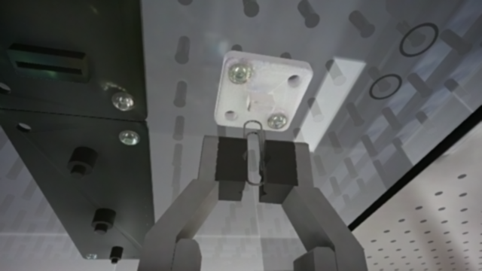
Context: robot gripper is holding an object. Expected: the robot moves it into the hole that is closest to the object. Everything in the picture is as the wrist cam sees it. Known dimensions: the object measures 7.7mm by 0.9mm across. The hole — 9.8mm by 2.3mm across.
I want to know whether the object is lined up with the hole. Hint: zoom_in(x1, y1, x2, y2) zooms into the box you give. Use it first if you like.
zoom_in(190, 50, 320, 180)
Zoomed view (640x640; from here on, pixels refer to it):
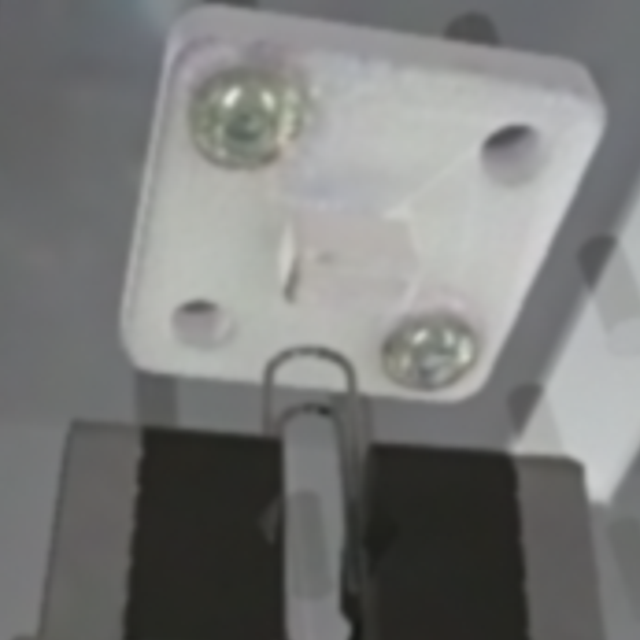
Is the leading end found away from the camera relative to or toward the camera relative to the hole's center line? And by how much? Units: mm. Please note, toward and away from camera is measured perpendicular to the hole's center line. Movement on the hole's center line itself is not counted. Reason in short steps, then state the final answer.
Leading end at [309, 347], hole at [353, 284]
Gap along the axis ≈ 12.7 mm
Pushed straight in, it lands at [295, 252]
Its miss has a component of 41.5 px toward the camera
Scale that way ≈ 8.28 px/mm
Offset = 41.5 / 8.28 = 5.0 mm
Final answer: 5.0 mm toward
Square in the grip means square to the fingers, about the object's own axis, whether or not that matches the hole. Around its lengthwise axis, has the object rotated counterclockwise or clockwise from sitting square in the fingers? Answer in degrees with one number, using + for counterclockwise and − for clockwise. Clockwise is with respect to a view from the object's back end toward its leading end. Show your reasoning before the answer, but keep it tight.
Across its leading end, its midline runs from [274, 347] to [343, 347]
Square in the fingers, that would run from [275, 344] to [343, 350]
So it's rolled about 6° counterclockwise
Final answer: 6
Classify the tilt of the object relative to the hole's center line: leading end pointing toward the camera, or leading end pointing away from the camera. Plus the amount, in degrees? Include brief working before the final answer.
If it were straight, the object would be seen about 44° from end-on
It's seen about 36° from end-on
Its back end leans 44 - 36 = 8° toward the camera, so its leading end points away from the camera
Final answer: 8° away
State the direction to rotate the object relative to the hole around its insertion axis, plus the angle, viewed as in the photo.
clockwise, 12°
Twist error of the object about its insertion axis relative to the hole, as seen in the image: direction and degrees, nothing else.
counterclockwise 12°
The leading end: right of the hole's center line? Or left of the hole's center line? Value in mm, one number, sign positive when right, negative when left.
-4.8
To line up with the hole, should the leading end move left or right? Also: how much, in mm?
4.8 mm right
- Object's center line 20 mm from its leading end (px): [314, 511]
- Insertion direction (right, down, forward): [-0.07, -0.73, 0.69]
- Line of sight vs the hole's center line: 41°
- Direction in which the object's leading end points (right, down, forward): [0.02, -0.64, 0.77]
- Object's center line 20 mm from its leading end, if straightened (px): [335, 533]
